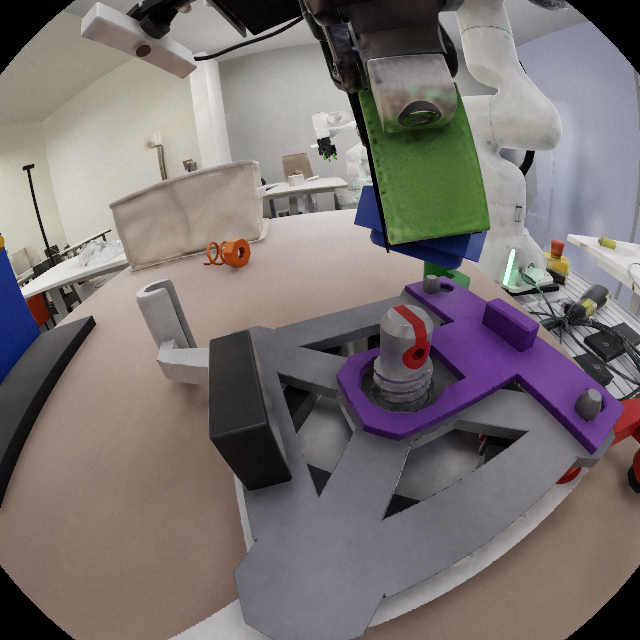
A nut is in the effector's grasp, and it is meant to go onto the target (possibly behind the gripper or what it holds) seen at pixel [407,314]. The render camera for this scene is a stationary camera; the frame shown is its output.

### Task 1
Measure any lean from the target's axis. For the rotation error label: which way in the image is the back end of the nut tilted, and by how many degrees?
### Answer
Right, 15°
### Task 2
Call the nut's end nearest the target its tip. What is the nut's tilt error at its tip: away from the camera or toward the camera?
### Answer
The tip is off by 16° toward the camera.
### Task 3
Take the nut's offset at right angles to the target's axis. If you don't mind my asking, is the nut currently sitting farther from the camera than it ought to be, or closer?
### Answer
farther
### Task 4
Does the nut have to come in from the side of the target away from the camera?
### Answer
Yes
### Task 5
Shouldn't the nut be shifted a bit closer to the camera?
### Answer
Yes
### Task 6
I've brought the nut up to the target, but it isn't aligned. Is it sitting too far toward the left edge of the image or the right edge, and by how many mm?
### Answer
The right edge, 1 mm
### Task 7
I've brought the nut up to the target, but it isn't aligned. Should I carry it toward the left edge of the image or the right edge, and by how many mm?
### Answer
The left edge, 1 mm
